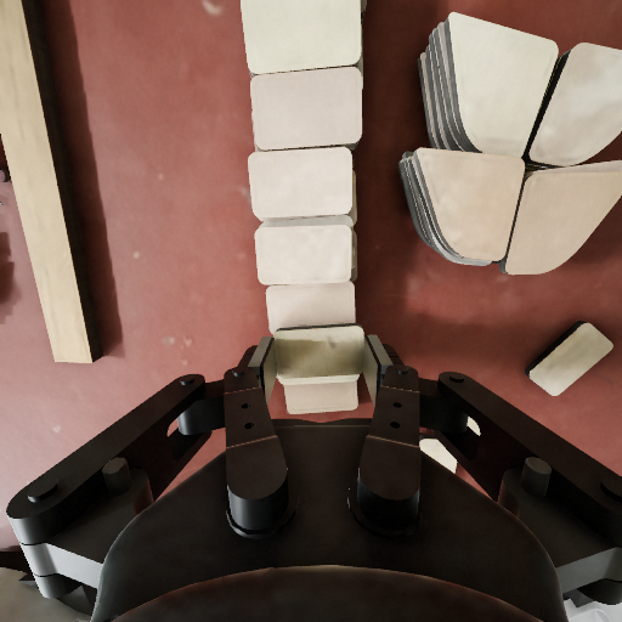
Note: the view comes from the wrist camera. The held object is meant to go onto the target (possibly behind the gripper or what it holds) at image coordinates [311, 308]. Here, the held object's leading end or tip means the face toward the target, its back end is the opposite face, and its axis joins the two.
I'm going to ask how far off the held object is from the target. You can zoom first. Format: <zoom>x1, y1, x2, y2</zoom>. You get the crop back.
<zoom>260, 280, 440, 460</zoom>
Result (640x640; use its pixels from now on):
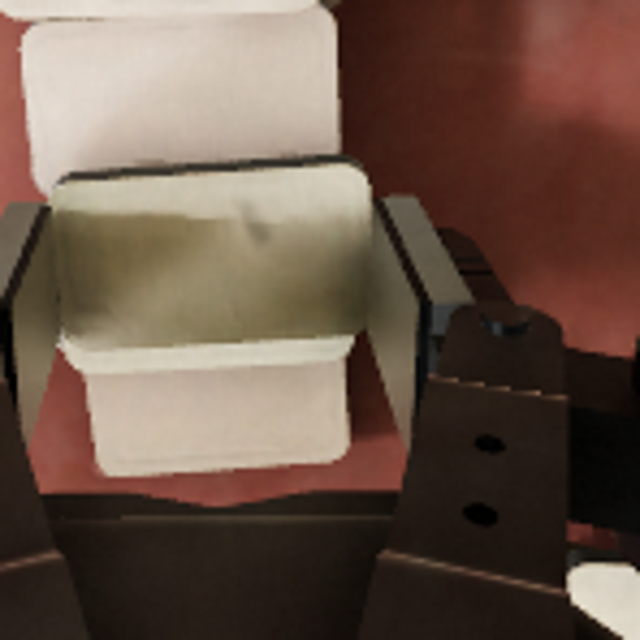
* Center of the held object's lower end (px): (211, 247)
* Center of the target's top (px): (182, 103)
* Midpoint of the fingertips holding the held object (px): (212, 269)
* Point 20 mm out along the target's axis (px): (180, 145)
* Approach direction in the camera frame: [0.02, -0.29, 0.96]
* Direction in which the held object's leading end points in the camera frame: [0.02, -0.31, 0.95]
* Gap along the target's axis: 5.3 mm
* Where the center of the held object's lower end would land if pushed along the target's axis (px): (211, 234)
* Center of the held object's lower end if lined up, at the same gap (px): (182, 113)
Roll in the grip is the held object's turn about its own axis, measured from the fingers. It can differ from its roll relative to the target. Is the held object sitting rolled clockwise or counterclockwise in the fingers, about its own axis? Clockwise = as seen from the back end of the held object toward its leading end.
Counterclockwise
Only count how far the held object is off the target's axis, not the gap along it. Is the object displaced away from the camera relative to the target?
Yes
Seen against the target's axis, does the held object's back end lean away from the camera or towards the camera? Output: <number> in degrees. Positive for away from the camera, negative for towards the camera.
1.1
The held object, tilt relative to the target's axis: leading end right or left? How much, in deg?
0.2° left
